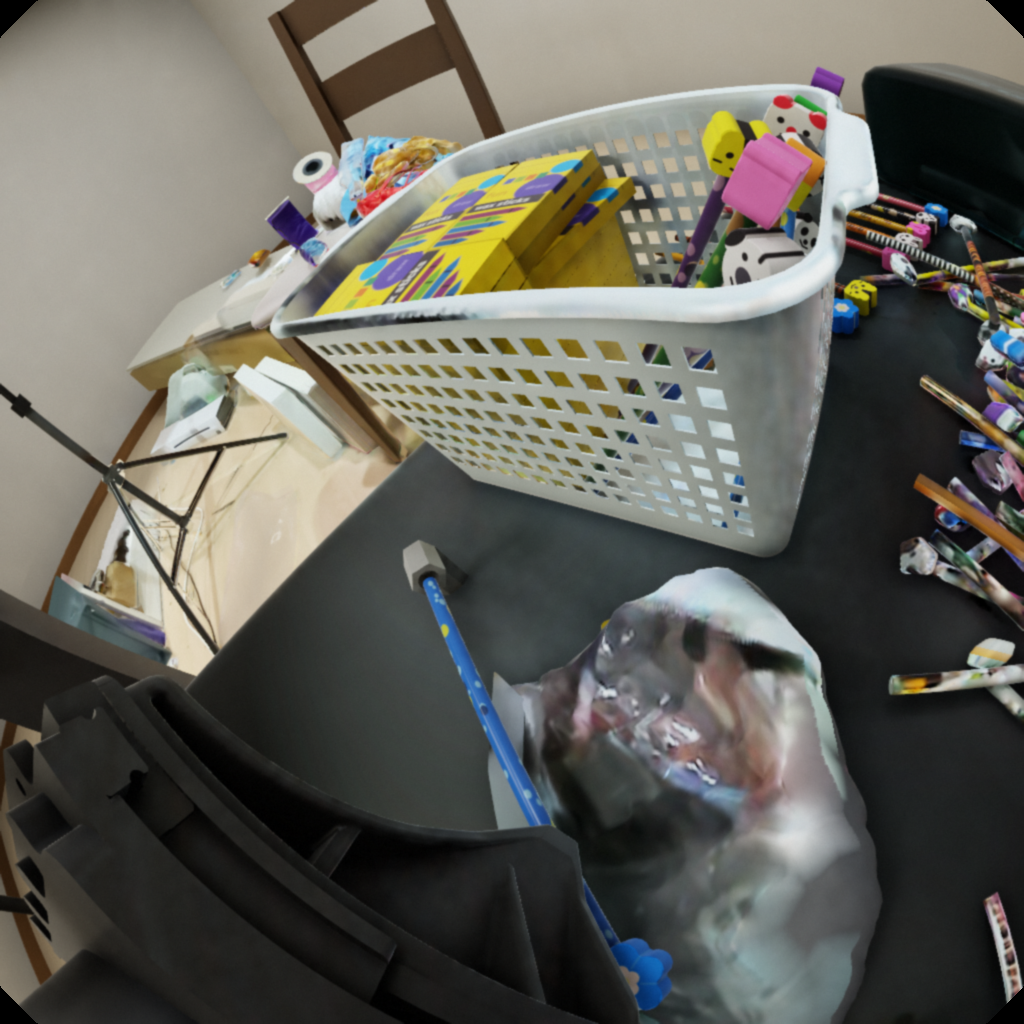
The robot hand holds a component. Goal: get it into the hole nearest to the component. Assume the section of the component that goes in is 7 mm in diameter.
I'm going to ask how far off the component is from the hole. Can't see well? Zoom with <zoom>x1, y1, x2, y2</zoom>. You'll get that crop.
<zoom>370, 550, 470, 650</zoom>
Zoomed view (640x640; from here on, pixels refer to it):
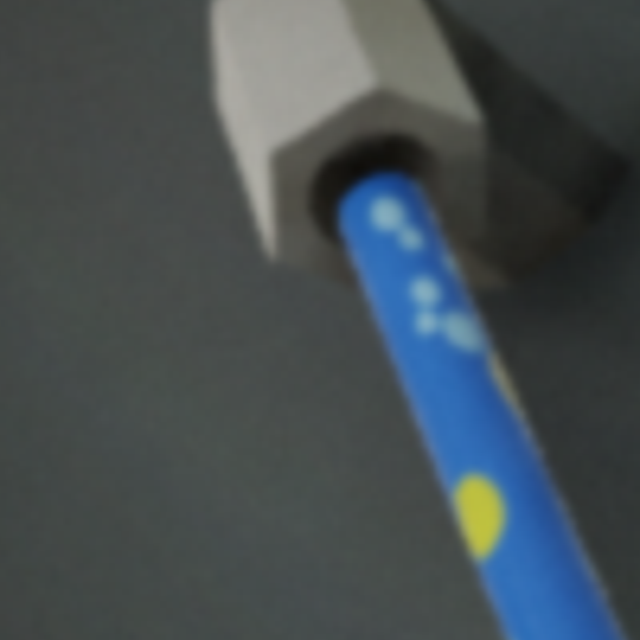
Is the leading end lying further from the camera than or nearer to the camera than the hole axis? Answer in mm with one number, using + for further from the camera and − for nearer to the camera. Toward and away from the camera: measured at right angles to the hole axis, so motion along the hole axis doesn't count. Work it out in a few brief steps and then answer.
Leading end at x=382, y=209, hole at x=379, y=194
Gap along the axis ≈ 2.1 mm
Pushed straight in, it lands at x=376, y=195
Its miss has a component of 0.3 px further from the camera
Scale that way ≈ 11.0 px/mm
Offset = 0.3 / 11.0 = 0.0 mm
Answer: 0.0
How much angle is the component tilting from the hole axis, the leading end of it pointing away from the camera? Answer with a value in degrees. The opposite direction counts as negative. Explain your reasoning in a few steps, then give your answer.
Leading end at x=382, y=209
30 mm back along its center line: x=493, y=473
If it were straight, that would be at x=480, y=440
The difference has a component of 37.2 px further from the camera
At about 11.5 px/mm, that's 37.2 / 11.5 = 3.2 mm
Its rear end leans asin(3.2 / 30) = 6° that way, so its leading end points nearer to the camera
Answer: -6
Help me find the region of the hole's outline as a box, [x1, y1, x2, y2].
[309, 133, 447, 253]
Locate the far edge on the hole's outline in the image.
x=402, y=248
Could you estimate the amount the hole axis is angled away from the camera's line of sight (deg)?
34°
